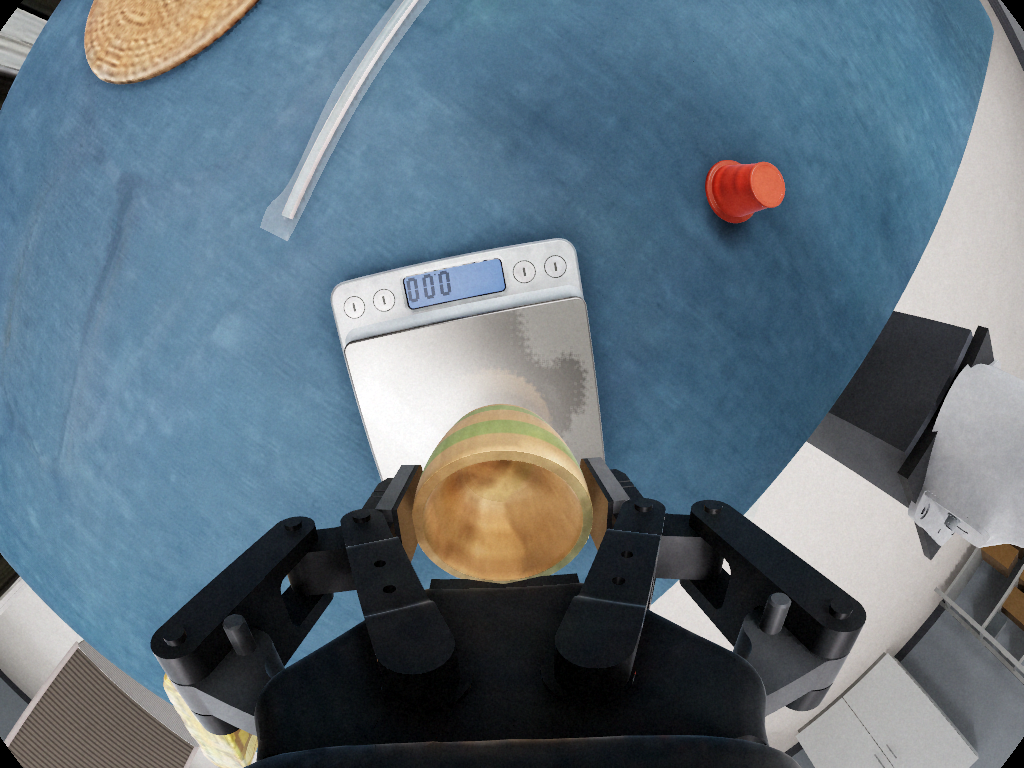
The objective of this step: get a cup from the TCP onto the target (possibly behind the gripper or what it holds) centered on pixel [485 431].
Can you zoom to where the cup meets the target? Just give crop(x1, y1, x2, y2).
crop(240, 130, 820, 710)
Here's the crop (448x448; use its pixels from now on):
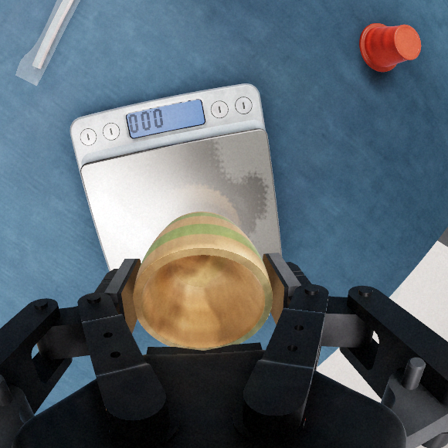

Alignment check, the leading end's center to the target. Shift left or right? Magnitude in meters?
left, 0.0050 m

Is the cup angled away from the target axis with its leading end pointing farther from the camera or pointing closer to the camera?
closer

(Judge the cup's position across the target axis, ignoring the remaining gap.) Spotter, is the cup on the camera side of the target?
No

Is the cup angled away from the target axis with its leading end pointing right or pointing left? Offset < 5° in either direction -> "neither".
neither

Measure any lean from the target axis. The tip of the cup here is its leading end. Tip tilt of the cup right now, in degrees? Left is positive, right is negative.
-4°
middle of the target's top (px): (189, 233)
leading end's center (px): (201, 251)
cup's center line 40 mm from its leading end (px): (203, 299)
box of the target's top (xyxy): [77, 126, 285, 318]
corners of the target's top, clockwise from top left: (77, 165), (267, 126), (285, 287), (126, 318)
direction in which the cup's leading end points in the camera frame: [-0.04, -0.37, 0.93]
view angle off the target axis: 23°
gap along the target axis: 0.0063 m
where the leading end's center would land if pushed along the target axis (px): (200, 246)
